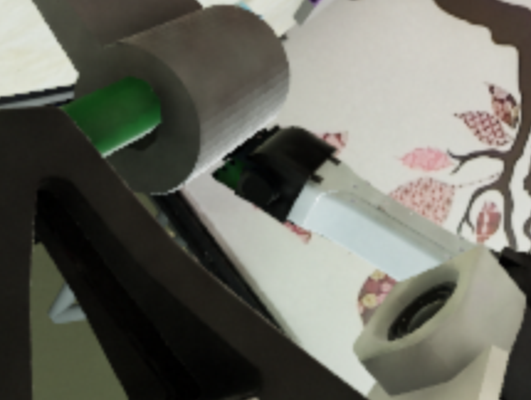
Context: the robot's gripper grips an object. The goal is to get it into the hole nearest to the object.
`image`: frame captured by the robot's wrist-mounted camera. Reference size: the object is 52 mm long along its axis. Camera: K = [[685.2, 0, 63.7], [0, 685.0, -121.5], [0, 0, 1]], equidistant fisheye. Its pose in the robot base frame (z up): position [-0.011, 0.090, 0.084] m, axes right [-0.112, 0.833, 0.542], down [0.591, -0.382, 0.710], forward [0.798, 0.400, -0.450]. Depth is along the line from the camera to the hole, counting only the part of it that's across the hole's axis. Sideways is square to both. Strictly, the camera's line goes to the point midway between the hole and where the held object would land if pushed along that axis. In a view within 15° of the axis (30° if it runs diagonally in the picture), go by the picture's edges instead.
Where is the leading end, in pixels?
[141, 103]
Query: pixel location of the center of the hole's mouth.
[132, 122]
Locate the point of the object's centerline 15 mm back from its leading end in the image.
[88, 129]
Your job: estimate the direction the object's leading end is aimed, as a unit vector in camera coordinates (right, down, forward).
[0.76, -0.14, 0.63]
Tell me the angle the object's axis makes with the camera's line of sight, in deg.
50.8°
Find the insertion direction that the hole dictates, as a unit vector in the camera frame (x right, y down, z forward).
[0.68, -0.06, 0.73]
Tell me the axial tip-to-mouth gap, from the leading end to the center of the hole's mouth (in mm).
0.9 mm
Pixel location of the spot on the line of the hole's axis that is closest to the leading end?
[130, 123]
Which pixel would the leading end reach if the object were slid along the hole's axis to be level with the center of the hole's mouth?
[143, 101]
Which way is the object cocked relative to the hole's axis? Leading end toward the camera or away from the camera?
toward
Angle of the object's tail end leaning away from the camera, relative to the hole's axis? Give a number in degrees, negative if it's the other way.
+8.7
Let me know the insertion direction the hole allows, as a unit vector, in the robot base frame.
[0.47, 0.88, 0.00]
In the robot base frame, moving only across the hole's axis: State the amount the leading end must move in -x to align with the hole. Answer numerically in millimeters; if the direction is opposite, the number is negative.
-5.3
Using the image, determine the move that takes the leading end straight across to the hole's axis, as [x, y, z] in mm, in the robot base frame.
[5.3, -2.8, 1.7]
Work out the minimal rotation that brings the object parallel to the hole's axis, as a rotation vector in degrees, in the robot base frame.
[-1, 1, -9]
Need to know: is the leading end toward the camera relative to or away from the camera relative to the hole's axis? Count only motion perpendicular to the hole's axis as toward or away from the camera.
toward
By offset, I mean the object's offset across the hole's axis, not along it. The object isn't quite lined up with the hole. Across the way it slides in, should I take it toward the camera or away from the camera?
away
